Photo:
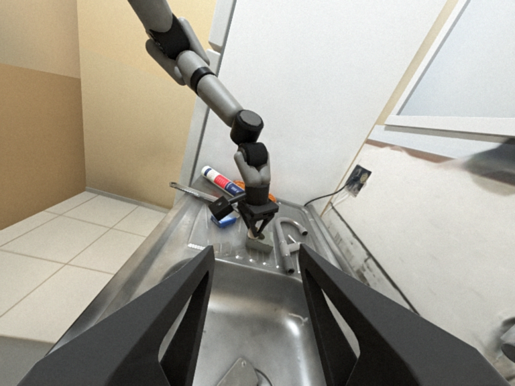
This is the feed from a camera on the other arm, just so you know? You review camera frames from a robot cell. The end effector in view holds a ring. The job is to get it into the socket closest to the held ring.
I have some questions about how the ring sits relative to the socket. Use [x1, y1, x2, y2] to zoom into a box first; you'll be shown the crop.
[200, 190, 300, 290]
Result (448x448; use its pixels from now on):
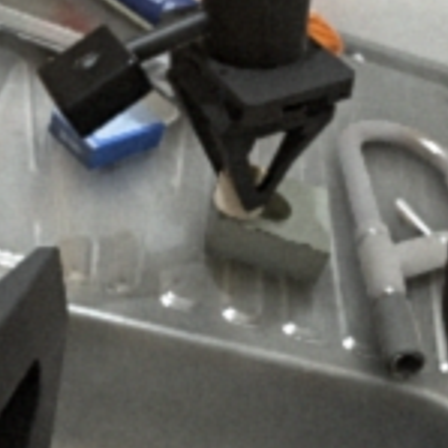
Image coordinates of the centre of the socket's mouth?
(267, 203)
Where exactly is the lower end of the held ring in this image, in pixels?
(238, 203)
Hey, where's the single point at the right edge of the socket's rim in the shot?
(291, 214)
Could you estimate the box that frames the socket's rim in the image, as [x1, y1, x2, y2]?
[242, 186, 291, 221]
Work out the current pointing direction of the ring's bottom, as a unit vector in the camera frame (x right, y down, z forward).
[-0.24, 0.90, 0.36]
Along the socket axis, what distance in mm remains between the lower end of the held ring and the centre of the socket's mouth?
1.4 mm
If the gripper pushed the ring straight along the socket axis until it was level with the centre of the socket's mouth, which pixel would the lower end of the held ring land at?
(237, 205)
